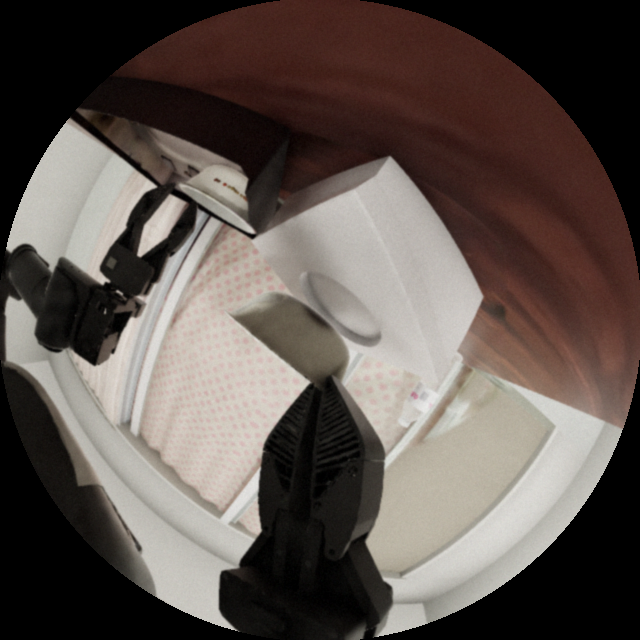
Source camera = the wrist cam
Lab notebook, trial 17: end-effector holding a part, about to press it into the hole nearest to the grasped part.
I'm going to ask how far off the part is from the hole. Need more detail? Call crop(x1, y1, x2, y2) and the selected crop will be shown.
crop(270, 220, 450, 400)
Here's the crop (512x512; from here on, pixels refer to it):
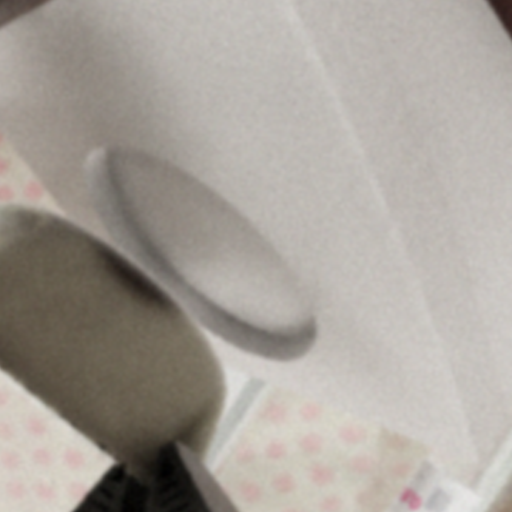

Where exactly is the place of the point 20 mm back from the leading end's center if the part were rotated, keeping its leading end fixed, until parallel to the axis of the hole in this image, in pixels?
x=74, y=335

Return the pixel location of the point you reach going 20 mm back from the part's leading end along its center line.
x=77, y=338

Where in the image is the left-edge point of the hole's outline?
x=85, y=163

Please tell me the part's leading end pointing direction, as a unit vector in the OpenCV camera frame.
[0.61, -0.75, 0.26]

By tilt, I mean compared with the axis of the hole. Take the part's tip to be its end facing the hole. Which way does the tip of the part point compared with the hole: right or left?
Left

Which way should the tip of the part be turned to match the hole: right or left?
Right

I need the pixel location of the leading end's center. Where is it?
x=123, y=282

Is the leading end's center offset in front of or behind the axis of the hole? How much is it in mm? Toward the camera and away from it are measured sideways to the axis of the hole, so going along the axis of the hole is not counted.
Unclear from this view: somewhere between 14.0 mm in front and 4.0 mm in front. I'd look again from closer, or from another side.

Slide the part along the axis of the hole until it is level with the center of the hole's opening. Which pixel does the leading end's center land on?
x=172, y=231

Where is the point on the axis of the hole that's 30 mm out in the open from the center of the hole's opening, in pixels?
x=126, y=335

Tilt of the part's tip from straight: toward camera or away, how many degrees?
Toward, 2.0°

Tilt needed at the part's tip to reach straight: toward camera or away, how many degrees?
Away, 2.0°

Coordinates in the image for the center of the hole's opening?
x=192, y=262
